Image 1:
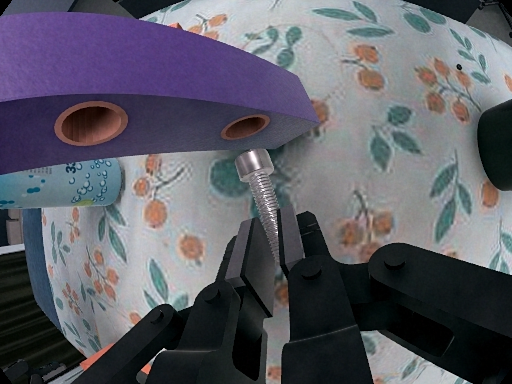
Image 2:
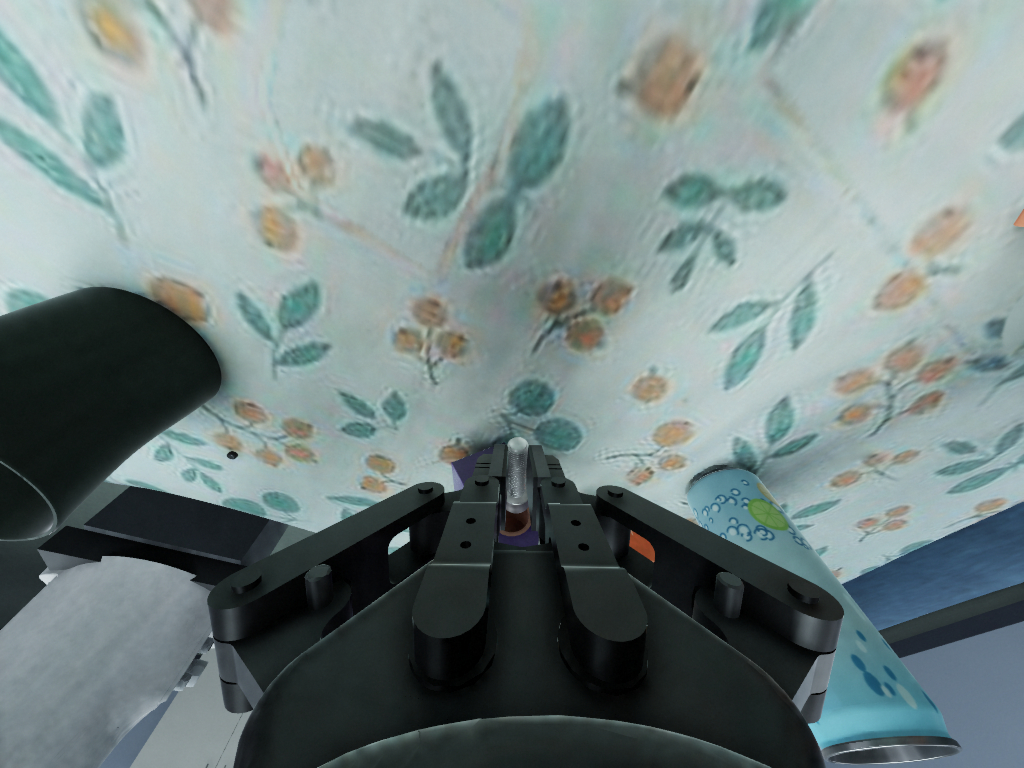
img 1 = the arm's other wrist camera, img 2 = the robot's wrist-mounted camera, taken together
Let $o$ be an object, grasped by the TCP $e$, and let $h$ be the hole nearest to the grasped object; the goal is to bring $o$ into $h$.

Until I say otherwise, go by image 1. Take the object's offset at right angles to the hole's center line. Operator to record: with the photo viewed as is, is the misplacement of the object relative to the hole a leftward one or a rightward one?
Leftward
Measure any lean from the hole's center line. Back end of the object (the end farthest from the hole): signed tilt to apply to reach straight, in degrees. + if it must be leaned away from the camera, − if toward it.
7°
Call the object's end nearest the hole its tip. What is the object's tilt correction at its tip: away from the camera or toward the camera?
The tip needs 7° toward the camera.
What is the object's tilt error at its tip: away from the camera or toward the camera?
The tip is off by 7° away from the camera.
